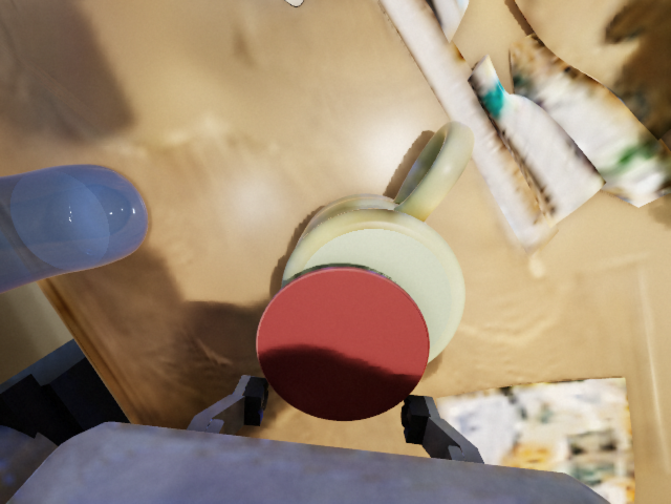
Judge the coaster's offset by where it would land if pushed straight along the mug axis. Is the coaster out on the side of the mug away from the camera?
Yes
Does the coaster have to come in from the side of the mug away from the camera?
Yes
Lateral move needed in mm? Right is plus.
16.3 mm
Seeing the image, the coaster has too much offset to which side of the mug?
The left
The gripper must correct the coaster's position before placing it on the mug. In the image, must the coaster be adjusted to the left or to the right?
To the right
